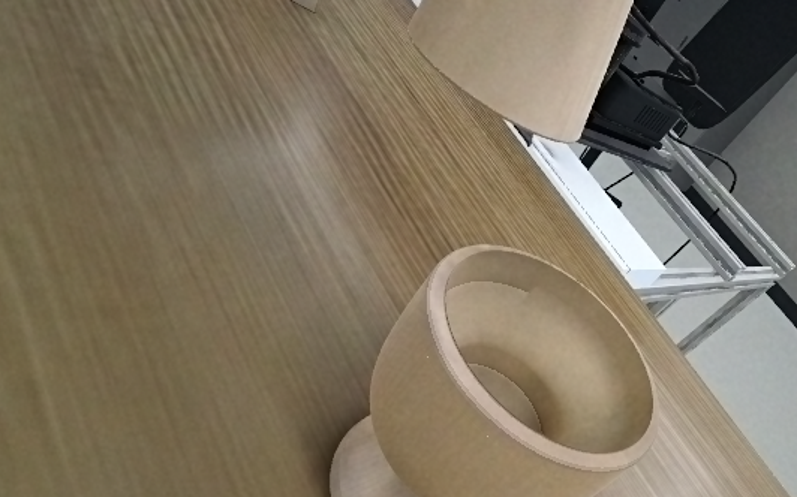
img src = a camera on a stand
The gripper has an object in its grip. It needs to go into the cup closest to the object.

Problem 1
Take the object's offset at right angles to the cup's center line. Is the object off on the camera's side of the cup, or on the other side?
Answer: the other side

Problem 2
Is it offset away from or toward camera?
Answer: Away

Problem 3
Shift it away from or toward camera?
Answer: Toward

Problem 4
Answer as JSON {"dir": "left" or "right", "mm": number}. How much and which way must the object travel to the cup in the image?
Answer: {"dir": "right", "mm": 29}

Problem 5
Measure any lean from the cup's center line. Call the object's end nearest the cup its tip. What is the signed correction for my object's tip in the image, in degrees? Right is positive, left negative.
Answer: -4°

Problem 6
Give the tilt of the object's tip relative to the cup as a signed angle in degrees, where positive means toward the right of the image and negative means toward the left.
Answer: +4°
